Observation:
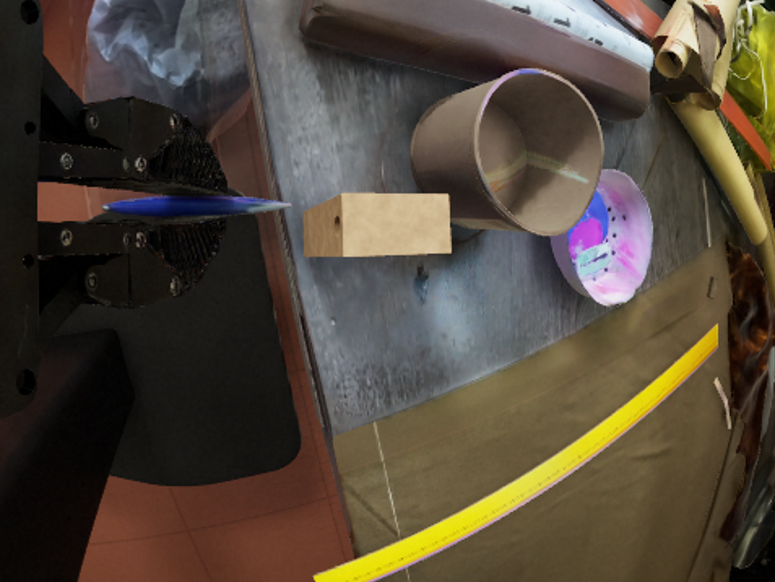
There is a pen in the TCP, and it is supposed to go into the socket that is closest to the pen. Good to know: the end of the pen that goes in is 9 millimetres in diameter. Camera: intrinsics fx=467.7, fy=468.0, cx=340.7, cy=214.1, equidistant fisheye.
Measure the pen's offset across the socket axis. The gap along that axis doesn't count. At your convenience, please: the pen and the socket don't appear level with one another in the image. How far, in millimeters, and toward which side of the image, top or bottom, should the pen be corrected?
Toward the bottom, 9.8 mm
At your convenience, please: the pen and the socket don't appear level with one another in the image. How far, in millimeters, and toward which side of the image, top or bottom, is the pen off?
Toward the top, 9.8 mm
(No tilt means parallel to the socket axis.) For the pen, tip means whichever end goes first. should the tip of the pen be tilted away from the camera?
yes
